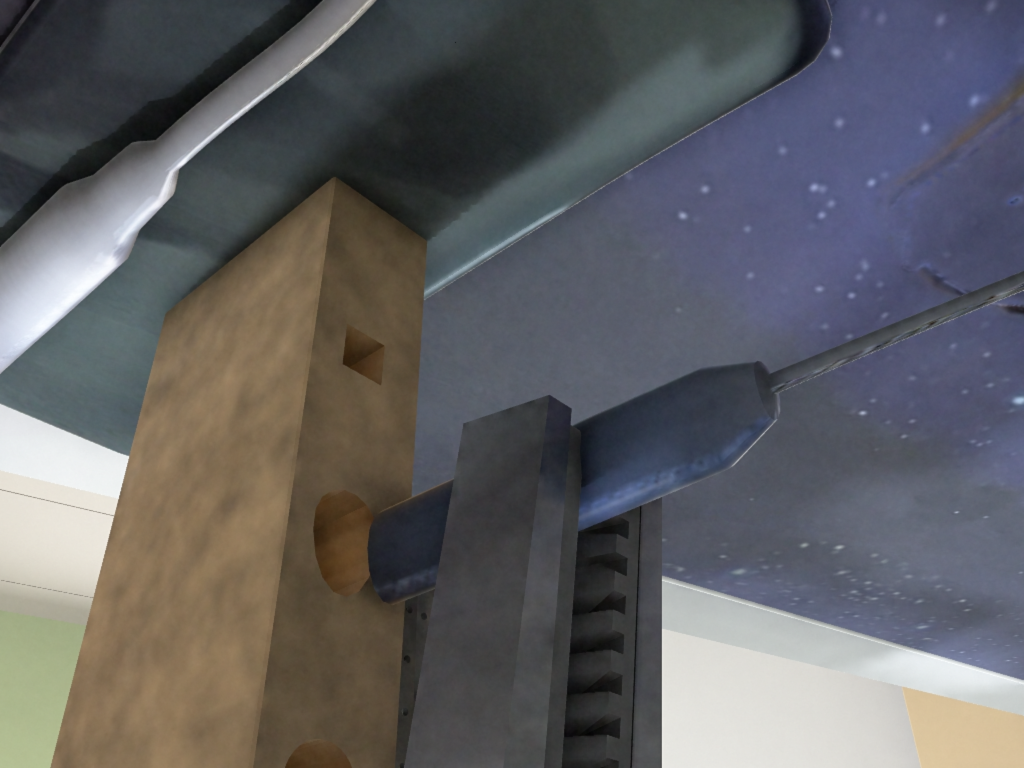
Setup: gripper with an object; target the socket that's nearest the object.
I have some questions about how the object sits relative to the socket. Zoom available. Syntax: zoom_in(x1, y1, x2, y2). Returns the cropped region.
zoom_in(210, 268, 710, 768)
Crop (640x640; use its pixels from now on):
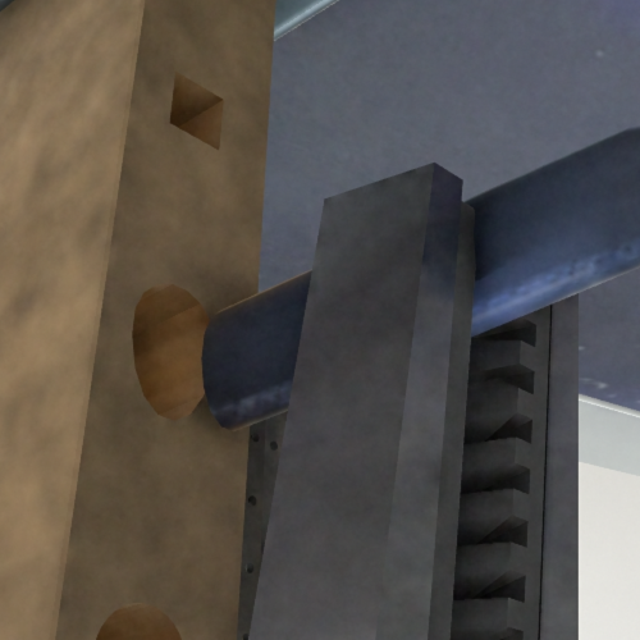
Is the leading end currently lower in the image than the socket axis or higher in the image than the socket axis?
lower
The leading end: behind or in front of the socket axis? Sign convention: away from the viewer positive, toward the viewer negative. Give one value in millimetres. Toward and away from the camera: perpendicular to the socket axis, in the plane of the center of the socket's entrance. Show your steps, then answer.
Leading end at (227, 371), socket at (172, 350)
Gap along the axis ≈ 1.1 mm
Pushed straight in, it lands at (220, 374)
Its miss has a component of 34.1 px away from the viewer
Scale that way ≈ 7.46 px/mm
Offset = 34.1 / 7.46 = 4.6 mm
Answer: 4.6
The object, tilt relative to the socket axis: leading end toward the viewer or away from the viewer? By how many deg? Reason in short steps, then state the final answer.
If it were straight, the object would be seen about 46° from end-on
It's seen about 45° from end-on
Its rear end leans 46 - 45 = 1° toward the viewer, so its leading end points away from the viewer
Answer: away, 1°
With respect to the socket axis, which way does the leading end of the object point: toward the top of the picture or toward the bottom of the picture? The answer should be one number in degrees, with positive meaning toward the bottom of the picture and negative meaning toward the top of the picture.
0
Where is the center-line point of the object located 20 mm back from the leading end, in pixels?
(376, 309)
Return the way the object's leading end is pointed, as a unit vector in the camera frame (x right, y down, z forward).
[-0.73, 0.38, 0.56]
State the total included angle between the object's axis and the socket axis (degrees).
1°
